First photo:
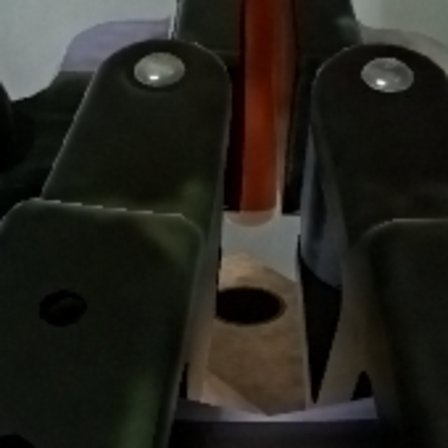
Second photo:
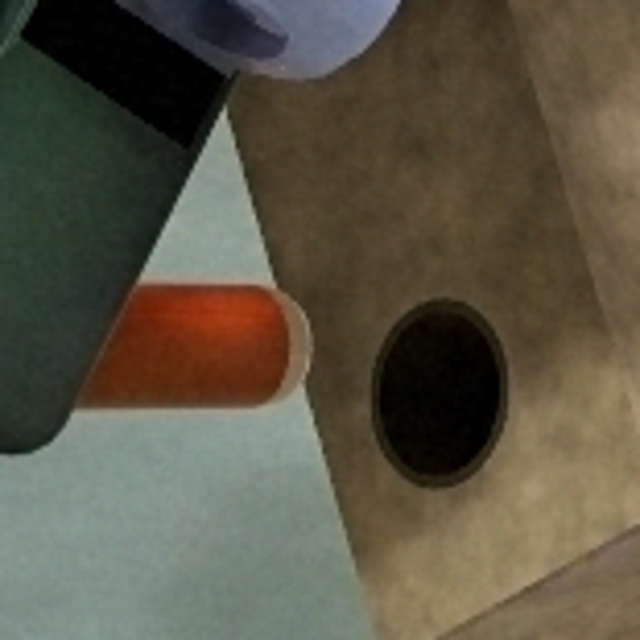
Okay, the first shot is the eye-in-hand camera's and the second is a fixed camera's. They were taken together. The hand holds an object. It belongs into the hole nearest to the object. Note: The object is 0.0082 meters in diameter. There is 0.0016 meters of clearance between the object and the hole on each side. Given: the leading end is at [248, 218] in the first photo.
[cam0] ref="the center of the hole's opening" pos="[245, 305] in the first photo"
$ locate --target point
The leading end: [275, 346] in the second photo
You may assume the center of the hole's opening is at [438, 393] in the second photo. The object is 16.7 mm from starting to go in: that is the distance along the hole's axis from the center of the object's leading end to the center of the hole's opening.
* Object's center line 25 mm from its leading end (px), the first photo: [256, 56]
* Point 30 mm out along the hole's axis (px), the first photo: [253, 131]
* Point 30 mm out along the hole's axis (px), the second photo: [119, 367]
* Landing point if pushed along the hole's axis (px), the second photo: [448, 362]
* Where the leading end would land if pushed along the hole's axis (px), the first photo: [243, 312]
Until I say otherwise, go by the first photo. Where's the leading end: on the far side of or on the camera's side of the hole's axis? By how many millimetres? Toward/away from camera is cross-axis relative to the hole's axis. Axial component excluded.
Camera's side, 2.3 mm
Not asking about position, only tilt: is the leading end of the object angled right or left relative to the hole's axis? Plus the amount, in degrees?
Left, 1°
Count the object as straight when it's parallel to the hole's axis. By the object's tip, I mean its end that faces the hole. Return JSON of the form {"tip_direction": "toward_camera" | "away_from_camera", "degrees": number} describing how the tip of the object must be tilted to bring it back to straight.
{"tip_direction": "away_from_camera", "degrees": 4}
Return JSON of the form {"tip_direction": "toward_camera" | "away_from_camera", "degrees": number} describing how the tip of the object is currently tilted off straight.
{"tip_direction": "toward_camera", "degrees": 4}
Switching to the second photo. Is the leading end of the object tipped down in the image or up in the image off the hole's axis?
Up
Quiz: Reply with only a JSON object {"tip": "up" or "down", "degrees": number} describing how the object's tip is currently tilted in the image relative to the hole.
{"tip": "up", "degrees": 4}
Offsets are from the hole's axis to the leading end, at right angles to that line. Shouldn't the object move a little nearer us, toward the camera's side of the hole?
No
